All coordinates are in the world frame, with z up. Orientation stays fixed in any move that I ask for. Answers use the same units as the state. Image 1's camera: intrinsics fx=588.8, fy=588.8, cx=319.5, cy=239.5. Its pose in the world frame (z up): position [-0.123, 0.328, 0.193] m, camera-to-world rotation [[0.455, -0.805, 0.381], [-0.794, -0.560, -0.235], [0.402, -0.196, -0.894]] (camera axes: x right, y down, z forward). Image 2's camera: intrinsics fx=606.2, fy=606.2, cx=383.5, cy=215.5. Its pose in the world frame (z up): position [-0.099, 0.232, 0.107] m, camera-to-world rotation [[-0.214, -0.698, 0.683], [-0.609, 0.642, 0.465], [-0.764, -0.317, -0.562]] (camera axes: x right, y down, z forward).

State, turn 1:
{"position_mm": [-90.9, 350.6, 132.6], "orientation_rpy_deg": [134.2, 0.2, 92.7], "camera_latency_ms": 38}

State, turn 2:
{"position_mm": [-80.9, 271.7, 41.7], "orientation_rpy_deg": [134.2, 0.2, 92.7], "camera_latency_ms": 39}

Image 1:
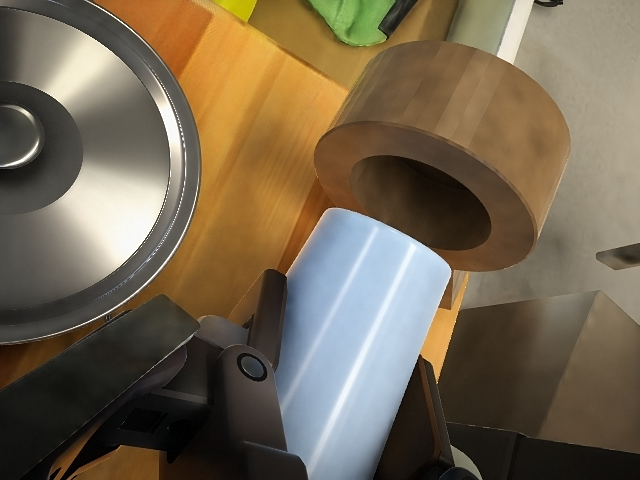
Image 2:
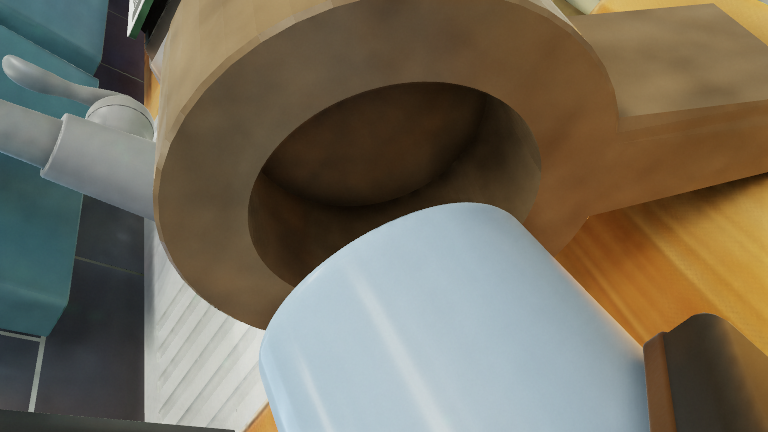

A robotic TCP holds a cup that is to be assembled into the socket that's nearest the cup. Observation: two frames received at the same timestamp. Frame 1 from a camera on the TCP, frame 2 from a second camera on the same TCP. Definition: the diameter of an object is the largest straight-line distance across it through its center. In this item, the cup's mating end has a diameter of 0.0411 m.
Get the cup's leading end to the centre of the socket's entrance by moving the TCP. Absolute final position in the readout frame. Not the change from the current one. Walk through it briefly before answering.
Now at [-80.9, 271.7, 41.7]
Move by [15.1, -3.9, -2.1]
x: -80.9 + 15.1 = -65.8
y: 271.7 - 3.9 = 267.8
z: 41.7 - 2.1 = 39.6
So: [-65.8, 267.8, 39.6]
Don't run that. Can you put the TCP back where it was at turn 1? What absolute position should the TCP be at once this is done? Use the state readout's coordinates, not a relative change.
[-90.9, 350.6, 132.6]
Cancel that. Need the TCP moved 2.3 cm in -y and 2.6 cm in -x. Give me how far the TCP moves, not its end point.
[-26.0, -23.0, 0.0]
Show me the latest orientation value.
[134.2, 0.2, 92.7]
